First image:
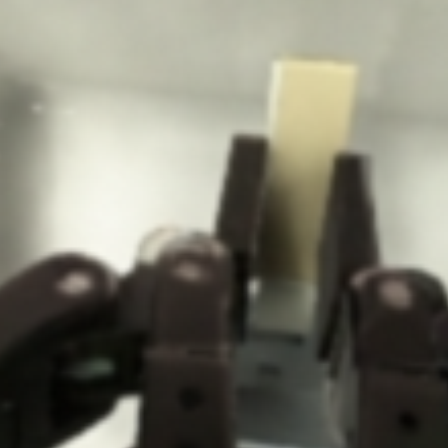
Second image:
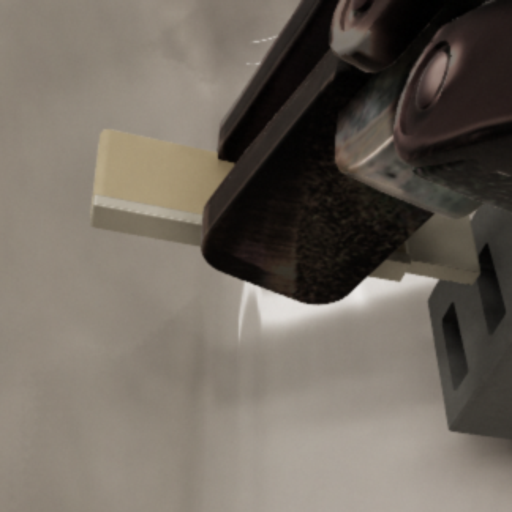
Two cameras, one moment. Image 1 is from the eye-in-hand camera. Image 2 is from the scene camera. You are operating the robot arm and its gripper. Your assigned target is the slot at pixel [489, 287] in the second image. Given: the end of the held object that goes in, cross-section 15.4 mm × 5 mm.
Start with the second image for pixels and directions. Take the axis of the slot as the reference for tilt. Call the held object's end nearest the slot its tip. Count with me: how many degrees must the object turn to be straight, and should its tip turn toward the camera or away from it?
2 degrees, toward the camera.
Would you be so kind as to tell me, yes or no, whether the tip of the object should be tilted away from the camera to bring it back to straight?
No
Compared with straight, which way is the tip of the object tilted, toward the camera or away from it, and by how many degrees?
Away from the camera, 2°
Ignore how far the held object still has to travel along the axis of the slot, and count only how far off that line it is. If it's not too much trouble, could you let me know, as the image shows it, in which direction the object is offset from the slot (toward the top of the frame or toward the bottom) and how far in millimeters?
Toward the top of the frame, 5 mm
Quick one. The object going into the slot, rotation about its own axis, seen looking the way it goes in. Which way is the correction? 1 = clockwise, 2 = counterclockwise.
2
